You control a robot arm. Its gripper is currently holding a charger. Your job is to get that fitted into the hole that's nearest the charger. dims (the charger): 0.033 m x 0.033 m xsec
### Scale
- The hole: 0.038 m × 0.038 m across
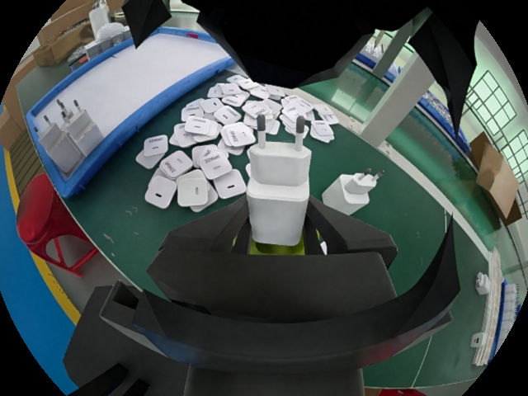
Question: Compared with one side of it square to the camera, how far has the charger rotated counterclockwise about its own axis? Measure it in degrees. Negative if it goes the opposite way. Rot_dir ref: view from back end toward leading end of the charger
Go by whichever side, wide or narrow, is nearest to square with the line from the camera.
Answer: -4

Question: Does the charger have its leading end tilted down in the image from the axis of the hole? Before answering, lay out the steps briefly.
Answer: Leading end at [277, 225]
50 mm back along its center line: [279, 168]
If it were straight, that would be at [303, 195]
The difference has a component of 29.0 px up in the image
At about 1.71 px/mm, that's 29.0 / 1.71 = 17.0 mm
Its back end leans asin(17.0 / 50) = 20° that way, so its leading end points down in the image
Final answer: Yes

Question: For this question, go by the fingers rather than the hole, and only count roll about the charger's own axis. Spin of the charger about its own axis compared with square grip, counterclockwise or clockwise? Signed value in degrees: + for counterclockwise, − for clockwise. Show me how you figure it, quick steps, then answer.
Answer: Across its leading end, its midline runs from [254, 223] to [300, 227]
Square in the fingers, that would run from [254, 224] to [300, 225]
So it's rolled about 6° clockwise
Final answer: -6

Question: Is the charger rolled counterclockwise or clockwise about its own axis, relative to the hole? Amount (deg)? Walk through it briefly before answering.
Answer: Across its leading end, its midline runs from [254, 223] to [300, 227]
Matched to the hole, that would run from [254, 225] to [300, 224]
So it's rolled about 9° clockwise
Final answer: 9° clockwise

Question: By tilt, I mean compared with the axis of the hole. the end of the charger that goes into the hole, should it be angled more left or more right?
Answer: left

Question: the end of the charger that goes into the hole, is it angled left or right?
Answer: right

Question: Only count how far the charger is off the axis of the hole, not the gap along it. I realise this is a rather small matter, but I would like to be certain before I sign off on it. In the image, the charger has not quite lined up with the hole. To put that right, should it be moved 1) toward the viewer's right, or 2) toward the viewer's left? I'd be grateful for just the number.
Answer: 1

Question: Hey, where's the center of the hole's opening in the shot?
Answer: [279, 229]

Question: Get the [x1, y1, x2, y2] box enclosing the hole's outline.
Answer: [255, 205, 303, 254]

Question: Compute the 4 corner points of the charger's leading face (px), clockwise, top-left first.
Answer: [258, 206], [300, 210], [299, 247], [250, 242]

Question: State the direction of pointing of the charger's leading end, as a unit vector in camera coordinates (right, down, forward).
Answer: [0.03, 0.71, 0.71]

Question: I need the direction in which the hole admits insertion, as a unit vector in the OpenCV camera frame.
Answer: [-0.19, 0.41, 0.89]

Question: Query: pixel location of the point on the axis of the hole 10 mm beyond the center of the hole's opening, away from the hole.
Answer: [283, 226]

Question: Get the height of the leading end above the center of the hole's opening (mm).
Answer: 11.9

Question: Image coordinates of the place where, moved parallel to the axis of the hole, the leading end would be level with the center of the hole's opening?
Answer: [273, 229]
